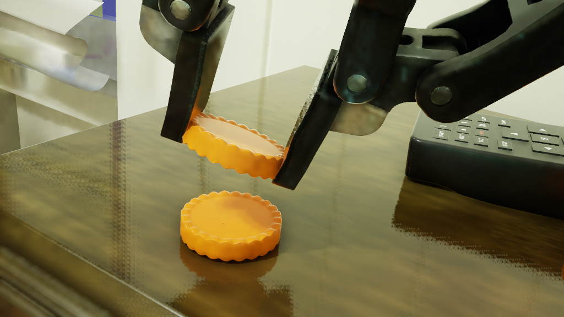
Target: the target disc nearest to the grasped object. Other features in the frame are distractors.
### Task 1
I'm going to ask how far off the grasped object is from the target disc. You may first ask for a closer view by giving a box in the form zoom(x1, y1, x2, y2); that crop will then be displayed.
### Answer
zoom(150, 100, 360, 310)
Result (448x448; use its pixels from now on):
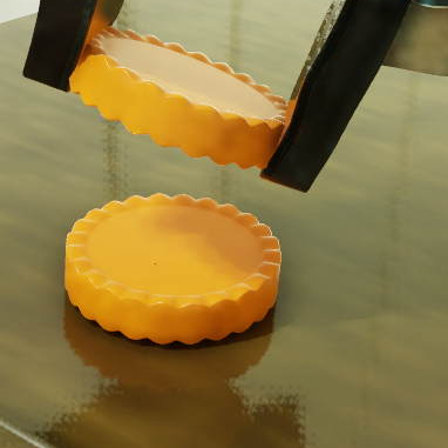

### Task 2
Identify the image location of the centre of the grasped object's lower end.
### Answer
(174, 117)

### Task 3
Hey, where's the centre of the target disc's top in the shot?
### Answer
(174, 243)

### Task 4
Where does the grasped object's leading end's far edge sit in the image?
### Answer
(172, 88)

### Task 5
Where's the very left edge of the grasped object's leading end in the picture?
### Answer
(65, 76)

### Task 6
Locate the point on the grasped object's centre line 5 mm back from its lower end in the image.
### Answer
(187, 85)

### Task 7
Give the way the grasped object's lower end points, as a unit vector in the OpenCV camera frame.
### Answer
[-0.39, 0.89, 0.22]

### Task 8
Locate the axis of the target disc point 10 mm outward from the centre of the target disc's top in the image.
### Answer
(179, 183)

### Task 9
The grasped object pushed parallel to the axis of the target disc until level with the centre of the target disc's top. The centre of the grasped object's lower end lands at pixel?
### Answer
(165, 245)

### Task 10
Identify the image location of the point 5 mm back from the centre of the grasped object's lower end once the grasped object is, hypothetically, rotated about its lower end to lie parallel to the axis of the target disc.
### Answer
(176, 84)

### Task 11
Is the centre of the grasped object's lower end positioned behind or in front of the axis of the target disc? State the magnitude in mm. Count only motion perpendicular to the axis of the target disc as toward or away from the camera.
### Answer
in front, 1 mm

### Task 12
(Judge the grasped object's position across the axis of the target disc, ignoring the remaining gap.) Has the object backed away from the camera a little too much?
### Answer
No

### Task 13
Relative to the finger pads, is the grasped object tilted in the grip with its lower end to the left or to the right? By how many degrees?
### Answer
right, 1 degree

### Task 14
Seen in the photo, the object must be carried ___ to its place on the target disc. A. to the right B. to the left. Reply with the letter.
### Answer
A

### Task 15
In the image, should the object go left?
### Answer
No

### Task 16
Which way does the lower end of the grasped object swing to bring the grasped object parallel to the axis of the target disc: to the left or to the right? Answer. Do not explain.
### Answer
right

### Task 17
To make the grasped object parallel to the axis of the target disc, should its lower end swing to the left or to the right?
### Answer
right

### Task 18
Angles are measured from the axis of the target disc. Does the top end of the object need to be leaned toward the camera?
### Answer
Yes

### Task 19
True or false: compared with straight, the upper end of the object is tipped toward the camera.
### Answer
False
